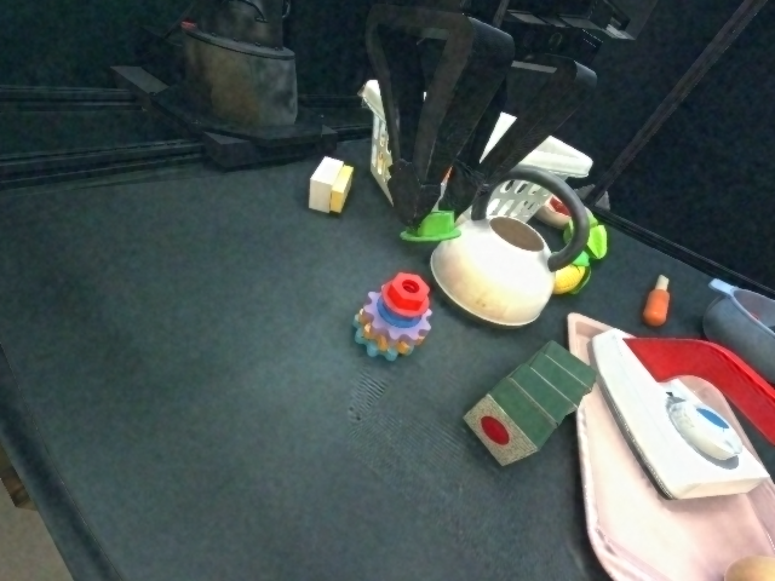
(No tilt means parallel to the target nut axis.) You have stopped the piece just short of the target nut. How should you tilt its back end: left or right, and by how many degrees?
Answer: Right, 24°
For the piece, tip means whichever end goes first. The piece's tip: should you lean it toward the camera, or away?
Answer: away
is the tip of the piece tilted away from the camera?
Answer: no
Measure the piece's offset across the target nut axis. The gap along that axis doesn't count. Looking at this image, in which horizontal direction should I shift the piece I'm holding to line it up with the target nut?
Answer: To the right.
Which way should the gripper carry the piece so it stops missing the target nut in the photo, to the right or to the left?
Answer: It should carry it to the right.
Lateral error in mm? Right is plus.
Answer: -1.4 mm
